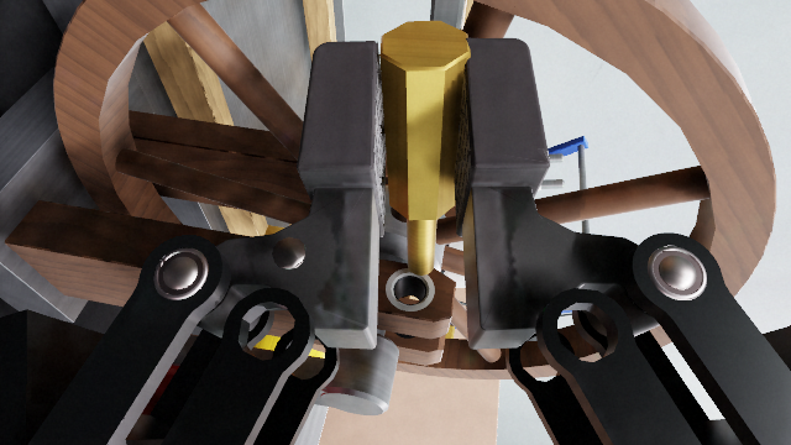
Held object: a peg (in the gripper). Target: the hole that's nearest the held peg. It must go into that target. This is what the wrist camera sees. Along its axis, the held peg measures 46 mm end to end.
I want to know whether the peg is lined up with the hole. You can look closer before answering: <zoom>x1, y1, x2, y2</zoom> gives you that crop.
<zoom>280, 110, 510, 340</zoom>
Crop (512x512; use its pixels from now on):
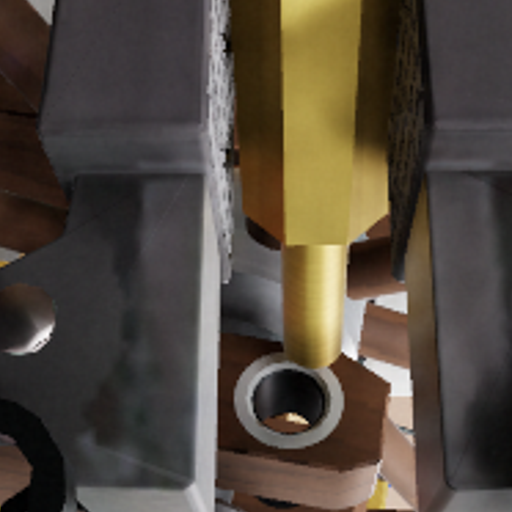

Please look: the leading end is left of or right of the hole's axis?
right

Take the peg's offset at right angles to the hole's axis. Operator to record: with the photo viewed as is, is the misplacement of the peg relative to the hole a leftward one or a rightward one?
Rightward

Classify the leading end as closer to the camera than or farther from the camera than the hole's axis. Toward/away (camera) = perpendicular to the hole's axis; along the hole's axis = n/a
farther

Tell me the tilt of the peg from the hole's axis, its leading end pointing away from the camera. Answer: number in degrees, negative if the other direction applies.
-1
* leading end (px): [312, 349]
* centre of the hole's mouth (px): [288, 399]
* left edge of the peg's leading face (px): [283, 348]
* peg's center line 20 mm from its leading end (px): [315, 192]
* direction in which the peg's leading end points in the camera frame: [0.03, 0.62, 0.78]

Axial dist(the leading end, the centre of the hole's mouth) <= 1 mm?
yes
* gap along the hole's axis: 0 mm
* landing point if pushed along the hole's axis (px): [312, 351]
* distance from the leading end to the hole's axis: 5 mm
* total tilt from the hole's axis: 2 degrees
